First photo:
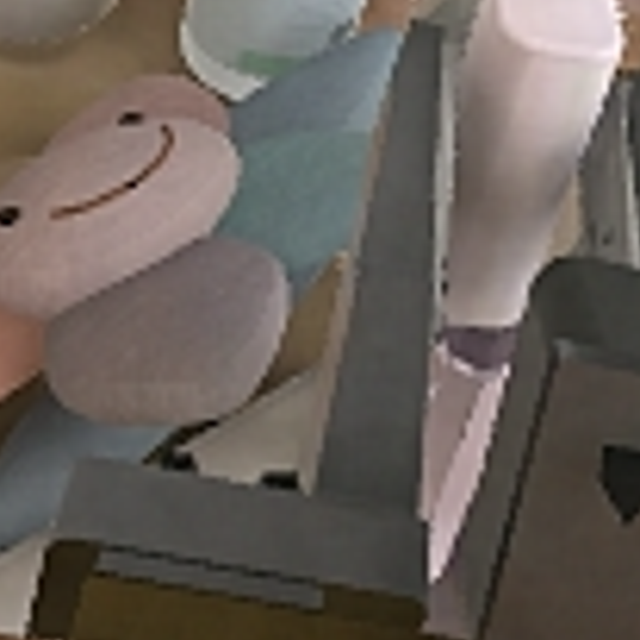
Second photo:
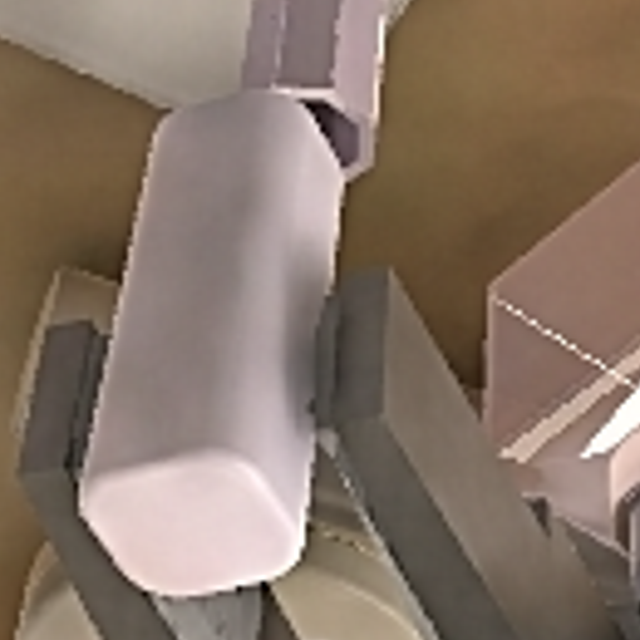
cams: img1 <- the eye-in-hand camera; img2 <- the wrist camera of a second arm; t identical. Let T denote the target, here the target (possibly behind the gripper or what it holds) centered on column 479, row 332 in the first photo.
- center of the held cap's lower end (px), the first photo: [461, 274]
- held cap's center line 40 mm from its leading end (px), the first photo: [549, 27]
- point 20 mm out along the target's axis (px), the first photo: [522, 217]
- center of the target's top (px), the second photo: [304, 140]
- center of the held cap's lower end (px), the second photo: [248, 158]
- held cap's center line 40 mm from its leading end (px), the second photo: [194, 495]
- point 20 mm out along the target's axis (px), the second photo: [285, 292]
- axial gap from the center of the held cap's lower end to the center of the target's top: 5 mm
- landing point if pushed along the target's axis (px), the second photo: [254, 120]
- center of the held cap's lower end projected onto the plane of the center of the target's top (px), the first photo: [451, 303]

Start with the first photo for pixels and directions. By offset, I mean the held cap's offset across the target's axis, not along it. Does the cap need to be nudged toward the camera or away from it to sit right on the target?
Toward it

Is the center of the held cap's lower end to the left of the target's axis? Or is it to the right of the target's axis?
left
